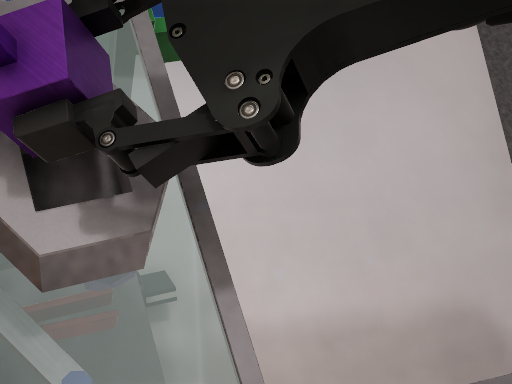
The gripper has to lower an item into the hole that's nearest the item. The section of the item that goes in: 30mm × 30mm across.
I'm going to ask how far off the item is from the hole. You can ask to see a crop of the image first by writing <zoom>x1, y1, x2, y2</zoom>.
<zoom>0, 0, 300, 300</zoom>
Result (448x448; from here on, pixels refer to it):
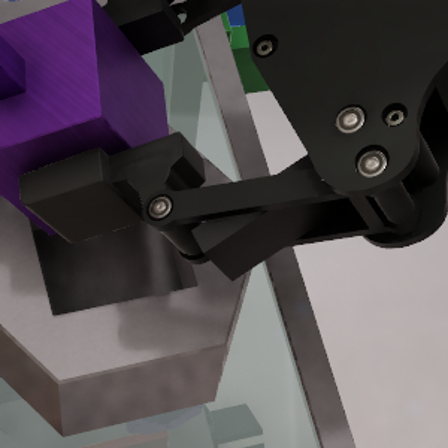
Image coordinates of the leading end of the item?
(107, 158)
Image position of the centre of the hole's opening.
(109, 238)
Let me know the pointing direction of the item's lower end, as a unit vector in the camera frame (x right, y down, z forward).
[0.27, 0.39, 0.88]
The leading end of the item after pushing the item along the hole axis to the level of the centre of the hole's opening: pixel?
(107, 186)
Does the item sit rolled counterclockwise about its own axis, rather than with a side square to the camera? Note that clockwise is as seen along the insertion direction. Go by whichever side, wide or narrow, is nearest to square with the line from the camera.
No
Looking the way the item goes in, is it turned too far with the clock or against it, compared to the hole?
With it
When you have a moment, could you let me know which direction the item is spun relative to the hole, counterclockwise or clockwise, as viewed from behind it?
Clockwise
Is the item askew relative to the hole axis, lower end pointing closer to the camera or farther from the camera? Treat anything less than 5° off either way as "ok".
ok
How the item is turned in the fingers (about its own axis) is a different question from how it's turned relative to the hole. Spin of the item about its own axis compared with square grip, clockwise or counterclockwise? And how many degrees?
Clockwise, 1°
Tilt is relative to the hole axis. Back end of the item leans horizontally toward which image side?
Left
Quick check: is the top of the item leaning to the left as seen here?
Yes.
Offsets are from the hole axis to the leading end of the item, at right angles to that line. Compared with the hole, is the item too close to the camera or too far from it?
Too far
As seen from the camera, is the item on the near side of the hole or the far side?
far
